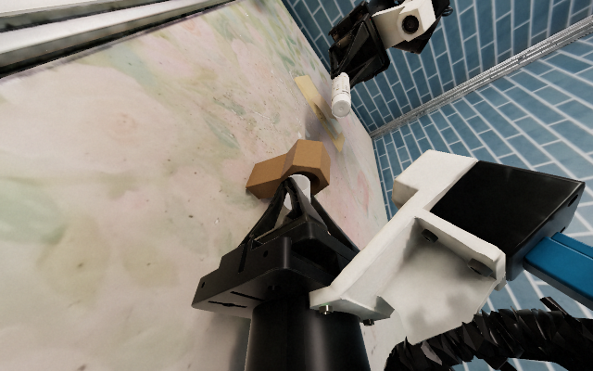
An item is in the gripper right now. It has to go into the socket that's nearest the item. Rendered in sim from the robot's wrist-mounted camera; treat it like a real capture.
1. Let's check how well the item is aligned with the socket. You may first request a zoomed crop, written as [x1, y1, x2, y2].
[260, 120, 360, 220]
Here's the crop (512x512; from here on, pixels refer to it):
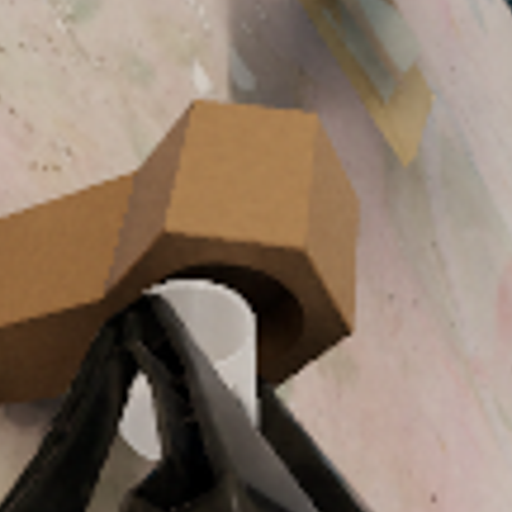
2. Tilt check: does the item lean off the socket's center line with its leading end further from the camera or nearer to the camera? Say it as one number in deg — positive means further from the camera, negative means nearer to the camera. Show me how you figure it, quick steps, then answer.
If it were straight, the item would be seen about 51° from end-on
It's seen about 45° from end-on
Its rear end leans 51 - 45 = 6° nearer to the camera, so its leading end points further from the camera
Answer: 6
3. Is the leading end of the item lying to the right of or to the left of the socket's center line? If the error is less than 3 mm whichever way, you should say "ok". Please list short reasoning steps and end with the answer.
Leading end at (190, 327), socket at (225, 317)
Gap along the axis ≈ 2.2 mm
Pushed straight in, it lands at (191, 318)
Its miss has a component of 33.2 px to the left
Scale that way ≈ 5.0 px/mm
Offset = 33.2 / 5.0 = 6.6 mm
Answer: left
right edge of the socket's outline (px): (303, 330)
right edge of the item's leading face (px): (253, 332)
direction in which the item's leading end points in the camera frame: [0.02, -0.72, 0.70]
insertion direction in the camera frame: [0.15, -0.77, 0.62]
